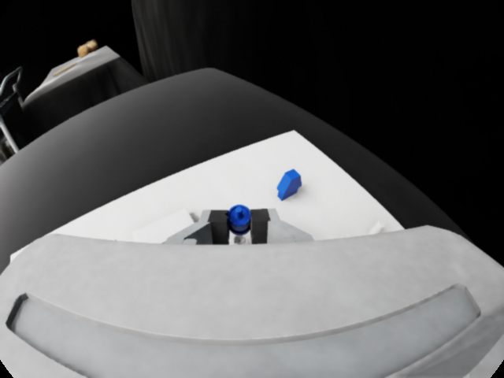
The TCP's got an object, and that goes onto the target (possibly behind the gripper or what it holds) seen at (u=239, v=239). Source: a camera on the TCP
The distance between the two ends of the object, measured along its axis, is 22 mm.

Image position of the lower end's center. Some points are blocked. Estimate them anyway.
[239, 224]
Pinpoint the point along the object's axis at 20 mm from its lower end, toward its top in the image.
[239, 210]
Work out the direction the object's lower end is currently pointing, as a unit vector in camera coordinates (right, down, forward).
[-0.03, 0.53, 0.85]
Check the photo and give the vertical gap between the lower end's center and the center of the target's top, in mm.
15.7 mm
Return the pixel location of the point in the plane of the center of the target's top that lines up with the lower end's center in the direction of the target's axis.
[240, 236]
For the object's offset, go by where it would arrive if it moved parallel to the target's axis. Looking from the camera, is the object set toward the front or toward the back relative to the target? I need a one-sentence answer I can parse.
It is set toward the back.
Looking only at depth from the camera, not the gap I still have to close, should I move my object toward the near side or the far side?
Toward the near side.
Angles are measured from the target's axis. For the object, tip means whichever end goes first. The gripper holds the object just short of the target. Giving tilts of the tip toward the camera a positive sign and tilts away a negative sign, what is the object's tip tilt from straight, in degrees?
-9°
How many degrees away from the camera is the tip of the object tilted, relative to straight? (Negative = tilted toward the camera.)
9°
